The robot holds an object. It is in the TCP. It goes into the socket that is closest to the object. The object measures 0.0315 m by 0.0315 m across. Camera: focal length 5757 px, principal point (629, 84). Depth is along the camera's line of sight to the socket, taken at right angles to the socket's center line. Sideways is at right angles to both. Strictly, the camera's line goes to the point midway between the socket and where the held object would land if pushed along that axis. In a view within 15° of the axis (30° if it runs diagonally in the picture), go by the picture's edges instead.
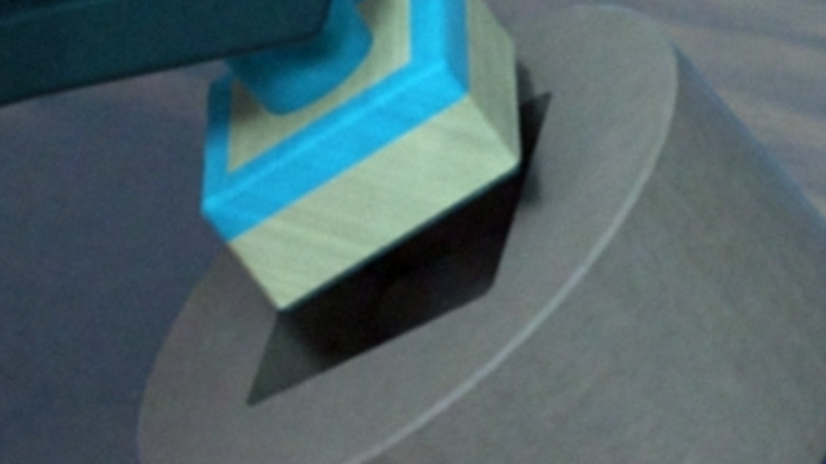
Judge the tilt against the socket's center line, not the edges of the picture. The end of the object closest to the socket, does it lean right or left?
It leans left.
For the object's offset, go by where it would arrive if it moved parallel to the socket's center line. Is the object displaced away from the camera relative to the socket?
No
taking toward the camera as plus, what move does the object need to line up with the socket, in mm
-5 mm
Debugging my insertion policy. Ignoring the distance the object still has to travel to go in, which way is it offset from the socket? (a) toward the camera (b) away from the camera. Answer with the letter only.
a
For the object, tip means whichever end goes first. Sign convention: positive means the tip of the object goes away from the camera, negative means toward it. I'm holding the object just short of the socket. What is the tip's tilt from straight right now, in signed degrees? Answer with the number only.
-2
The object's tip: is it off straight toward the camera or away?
Toward, by 2°.
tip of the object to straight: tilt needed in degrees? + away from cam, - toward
+2°
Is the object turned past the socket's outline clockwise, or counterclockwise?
counterclockwise
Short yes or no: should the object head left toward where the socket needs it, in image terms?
Yes
